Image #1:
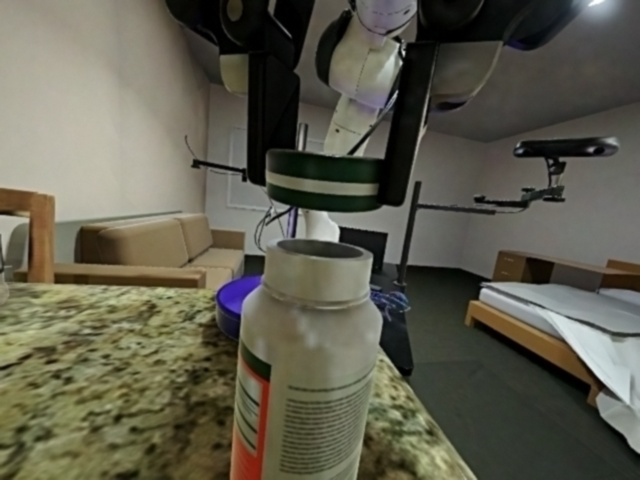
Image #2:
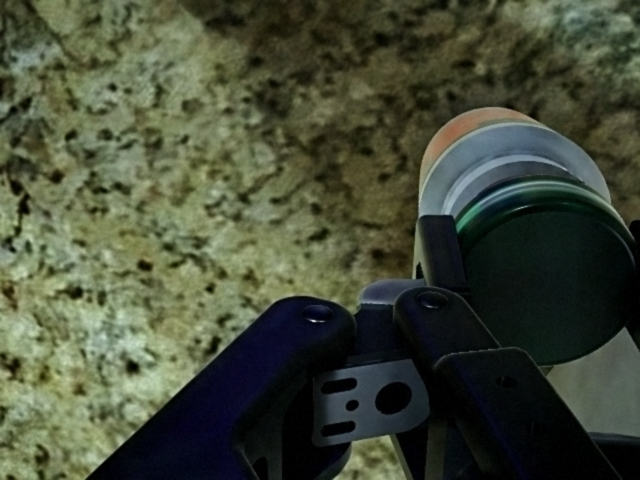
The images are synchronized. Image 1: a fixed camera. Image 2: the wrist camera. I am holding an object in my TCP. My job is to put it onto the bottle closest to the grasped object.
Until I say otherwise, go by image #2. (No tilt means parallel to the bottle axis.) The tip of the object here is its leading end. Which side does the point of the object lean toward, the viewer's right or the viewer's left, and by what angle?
The viewer's left, 3.1°
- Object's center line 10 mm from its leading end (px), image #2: (540, 281)
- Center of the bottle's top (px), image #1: (320, 247)
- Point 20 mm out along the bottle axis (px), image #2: (535, 259)
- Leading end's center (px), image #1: (325, 197)
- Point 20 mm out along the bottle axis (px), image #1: (326, 190)
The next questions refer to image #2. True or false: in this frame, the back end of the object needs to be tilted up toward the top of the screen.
True
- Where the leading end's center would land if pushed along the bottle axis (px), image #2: (522, 239)
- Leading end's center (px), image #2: (532, 258)
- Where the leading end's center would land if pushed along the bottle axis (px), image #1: (319, 247)
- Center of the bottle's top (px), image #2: (523, 238)
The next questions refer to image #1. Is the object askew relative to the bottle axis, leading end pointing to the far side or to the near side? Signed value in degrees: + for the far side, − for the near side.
13.7
